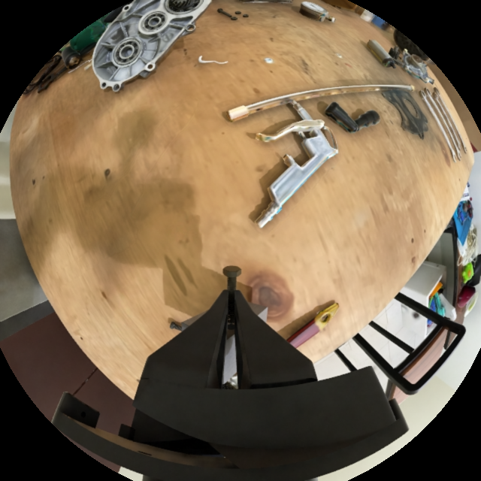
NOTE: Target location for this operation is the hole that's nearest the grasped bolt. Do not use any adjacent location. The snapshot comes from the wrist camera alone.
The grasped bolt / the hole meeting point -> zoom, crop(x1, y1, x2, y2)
crop(180, 260, 280, 360)
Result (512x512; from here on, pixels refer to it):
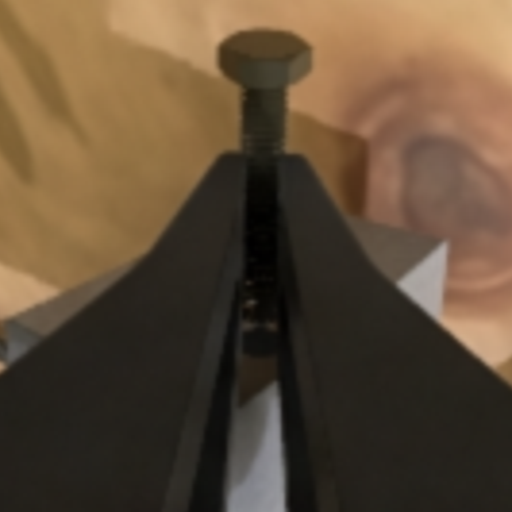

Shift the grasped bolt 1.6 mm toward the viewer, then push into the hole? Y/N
No. Tilt the grasped bolt's rear end 8.6 deg away from the viewer, pivoting on its leading end. Then make that move, and guide it straight in.

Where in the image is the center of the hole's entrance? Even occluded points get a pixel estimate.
[260, 342]

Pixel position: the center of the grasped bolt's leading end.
[260, 315]

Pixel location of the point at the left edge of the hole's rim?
[231, 341]

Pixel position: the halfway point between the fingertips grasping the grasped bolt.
[262, 189]

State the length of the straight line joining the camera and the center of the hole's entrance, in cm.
13.2 cm

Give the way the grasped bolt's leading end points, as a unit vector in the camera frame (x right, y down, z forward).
[-0.04, 0.97, 0.22]

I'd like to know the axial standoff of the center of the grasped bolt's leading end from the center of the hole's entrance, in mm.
3.5 mm

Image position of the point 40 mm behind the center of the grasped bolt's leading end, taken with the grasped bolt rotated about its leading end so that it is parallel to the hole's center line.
[268, 35]

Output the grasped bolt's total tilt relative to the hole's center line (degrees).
8.6 deg
